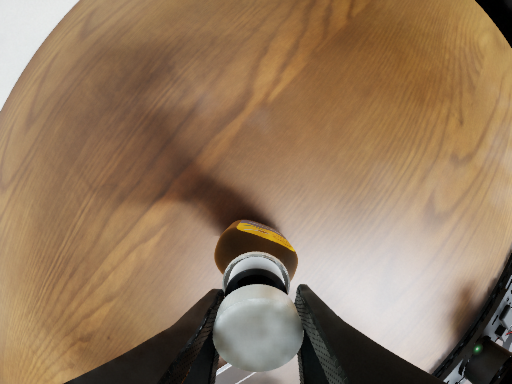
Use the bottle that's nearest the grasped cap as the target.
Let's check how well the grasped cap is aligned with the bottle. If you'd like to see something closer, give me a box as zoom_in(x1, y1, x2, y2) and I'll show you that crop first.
zoom_in(180, 244, 320, 384)
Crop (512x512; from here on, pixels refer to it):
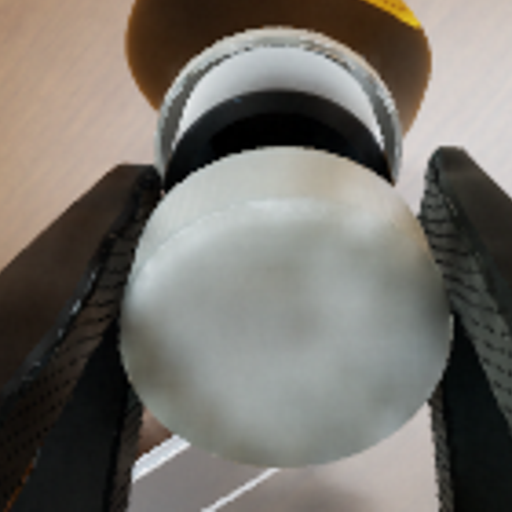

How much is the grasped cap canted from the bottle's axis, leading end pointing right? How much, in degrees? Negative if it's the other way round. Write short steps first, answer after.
Leading end at (283, 283)
10 mm back along its center line: (285, 328)
If it were straight, that would be at (283, 335)
The difference has a component of 1.8 px right
At about 10.91 px/mm, that's 1.8 / 10.91 = 0.2 mm
Its tail end leans asin(0.2 / 10) = 1° that way, so its leading end points left
Answer: -1

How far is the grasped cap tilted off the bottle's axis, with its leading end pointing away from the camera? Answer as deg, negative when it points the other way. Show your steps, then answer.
If it were straight, the grasped cap would be seen about 31° from end-on
It's seen about 26° from end-on
Its tail end leans 31 - 26 = 5° closer to the camera, so its leading end points farther from the camera
Answer: 5

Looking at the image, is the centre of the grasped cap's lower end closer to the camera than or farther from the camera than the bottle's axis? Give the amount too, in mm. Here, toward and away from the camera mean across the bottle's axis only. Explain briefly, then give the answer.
Leading end at (283, 283), bottle at (278, 197)
Gap along the axis ≈ 6.5 mm
Pushed straight on, it lands at (283, 254)
Its miss has a component of 57.2 px farther from the camera
Scale that way ≈ 7.98 px/mm
Offset = 57.2 / 7.98 = 7.2 mm
Answer: 7.2 mm farther
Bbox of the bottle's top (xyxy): [163, 91, 392, 292]
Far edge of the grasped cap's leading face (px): (283, 401)
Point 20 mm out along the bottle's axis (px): (277, 290)
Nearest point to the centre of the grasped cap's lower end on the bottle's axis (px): (277, 223)
